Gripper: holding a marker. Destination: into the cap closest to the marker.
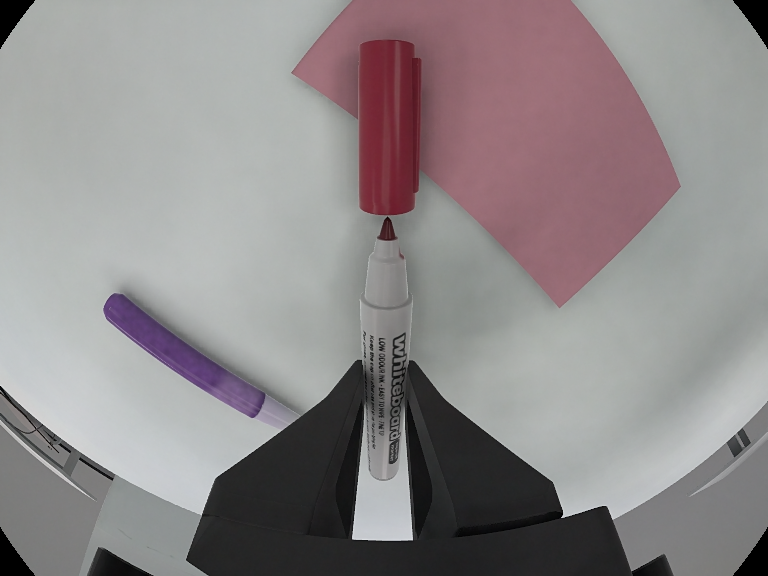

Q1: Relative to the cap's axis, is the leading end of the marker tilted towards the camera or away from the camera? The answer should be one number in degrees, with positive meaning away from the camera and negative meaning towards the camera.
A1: 7

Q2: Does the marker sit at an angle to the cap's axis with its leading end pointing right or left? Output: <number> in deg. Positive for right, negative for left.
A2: 1

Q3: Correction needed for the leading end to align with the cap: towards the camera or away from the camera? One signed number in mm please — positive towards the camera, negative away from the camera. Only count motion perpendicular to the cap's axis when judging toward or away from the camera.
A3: -1.5

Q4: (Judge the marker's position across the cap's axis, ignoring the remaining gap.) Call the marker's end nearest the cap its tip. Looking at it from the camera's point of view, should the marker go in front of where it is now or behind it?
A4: behind

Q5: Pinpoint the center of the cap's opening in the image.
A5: (387, 206)

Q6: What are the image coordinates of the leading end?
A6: (387, 216)

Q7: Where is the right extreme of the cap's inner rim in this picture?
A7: (412, 206)

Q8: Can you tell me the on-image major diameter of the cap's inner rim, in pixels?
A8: 49

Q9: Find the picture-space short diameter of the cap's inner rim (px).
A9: 16

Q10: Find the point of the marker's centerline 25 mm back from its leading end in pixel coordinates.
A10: (386, 296)

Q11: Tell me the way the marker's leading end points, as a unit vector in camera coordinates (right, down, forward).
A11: [0.01, -0.89, -0.46]

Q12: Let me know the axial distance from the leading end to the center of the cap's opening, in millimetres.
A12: 2.5

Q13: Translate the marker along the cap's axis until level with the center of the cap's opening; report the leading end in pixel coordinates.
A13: (387, 207)

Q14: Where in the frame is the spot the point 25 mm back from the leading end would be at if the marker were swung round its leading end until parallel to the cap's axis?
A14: (387, 291)
